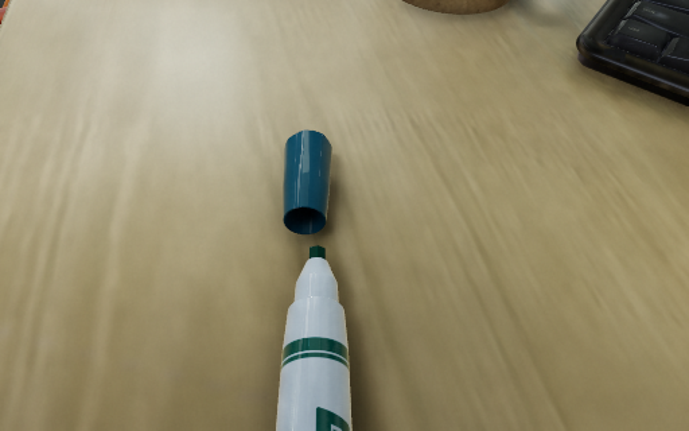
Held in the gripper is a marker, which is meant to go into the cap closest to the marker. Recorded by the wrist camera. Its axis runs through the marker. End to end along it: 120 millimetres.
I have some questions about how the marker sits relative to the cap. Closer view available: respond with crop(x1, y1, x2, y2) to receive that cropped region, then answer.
crop(240, 180, 390, 330)
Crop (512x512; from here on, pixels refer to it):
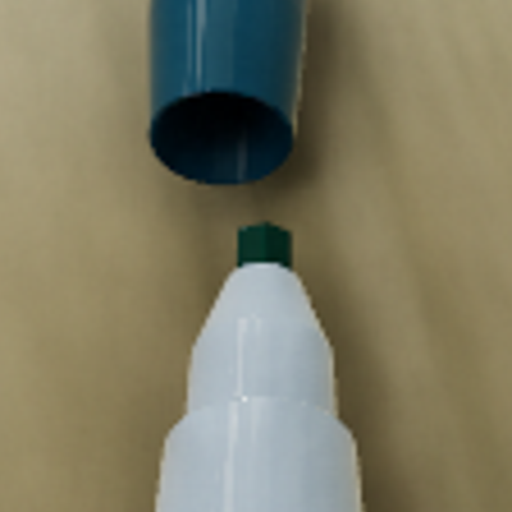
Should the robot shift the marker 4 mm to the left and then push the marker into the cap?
Yes. It's already straight, so go ahead.
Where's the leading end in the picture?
x=258, y=224
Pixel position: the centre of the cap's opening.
x=221, y=139
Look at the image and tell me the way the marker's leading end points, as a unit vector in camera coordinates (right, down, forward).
[-0.02, -0.72, 0.69]
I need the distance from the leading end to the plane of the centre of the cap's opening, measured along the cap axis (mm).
10 mm
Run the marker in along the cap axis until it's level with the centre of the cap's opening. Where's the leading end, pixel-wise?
x=261, y=138
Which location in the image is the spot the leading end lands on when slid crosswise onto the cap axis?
x=217, y=225
